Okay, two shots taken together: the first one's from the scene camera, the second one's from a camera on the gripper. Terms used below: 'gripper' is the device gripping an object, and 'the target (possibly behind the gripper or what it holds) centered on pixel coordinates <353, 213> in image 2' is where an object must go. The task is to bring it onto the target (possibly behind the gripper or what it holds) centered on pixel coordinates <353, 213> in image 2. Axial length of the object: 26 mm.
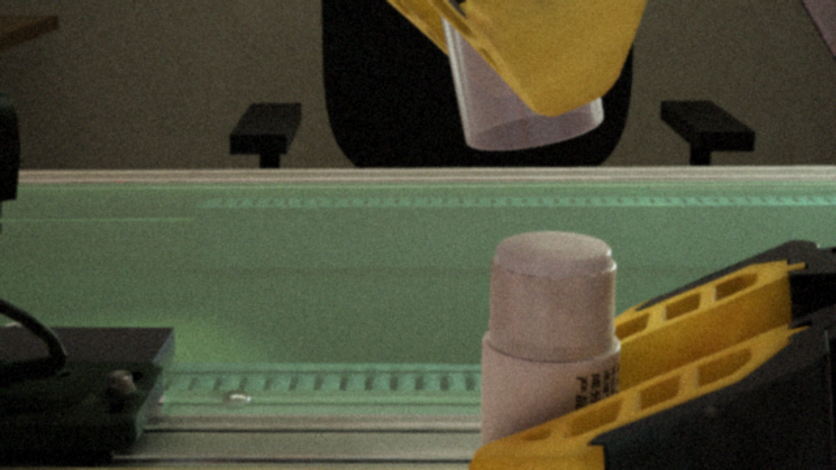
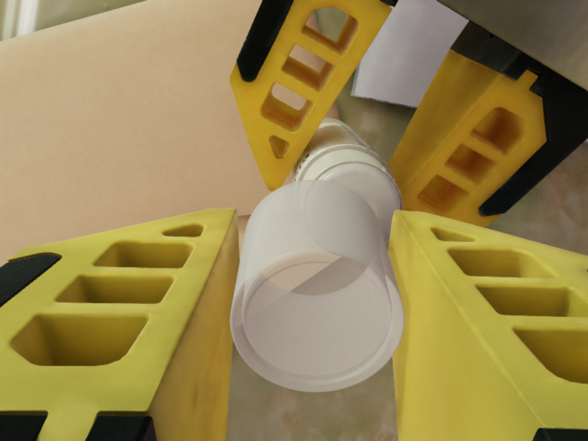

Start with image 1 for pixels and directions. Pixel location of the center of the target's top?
(553, 241)
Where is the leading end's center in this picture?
(534, 130)
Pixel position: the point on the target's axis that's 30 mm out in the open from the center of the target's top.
(556, 74)
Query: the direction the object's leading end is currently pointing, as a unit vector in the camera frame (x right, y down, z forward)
[0.19, 0.94, 0.28]
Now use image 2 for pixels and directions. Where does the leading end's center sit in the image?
(312, 242)
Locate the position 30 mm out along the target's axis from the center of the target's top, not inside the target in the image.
(370, 258)
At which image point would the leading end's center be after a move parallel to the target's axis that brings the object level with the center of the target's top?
(310, 216)
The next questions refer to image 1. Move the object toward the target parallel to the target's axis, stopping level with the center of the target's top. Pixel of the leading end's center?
(532, 229)
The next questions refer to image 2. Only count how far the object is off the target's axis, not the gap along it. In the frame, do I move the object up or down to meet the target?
up
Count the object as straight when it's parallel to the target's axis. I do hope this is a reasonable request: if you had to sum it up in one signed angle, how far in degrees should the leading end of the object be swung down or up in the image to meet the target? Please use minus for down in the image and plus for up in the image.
-11°
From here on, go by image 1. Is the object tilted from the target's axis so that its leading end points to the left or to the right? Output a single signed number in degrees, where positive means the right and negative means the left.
11
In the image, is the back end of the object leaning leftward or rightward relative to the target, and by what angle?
Leftward, 11°
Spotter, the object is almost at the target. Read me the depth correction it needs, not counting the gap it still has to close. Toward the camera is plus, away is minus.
+8.6 mm
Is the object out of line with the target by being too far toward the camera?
No
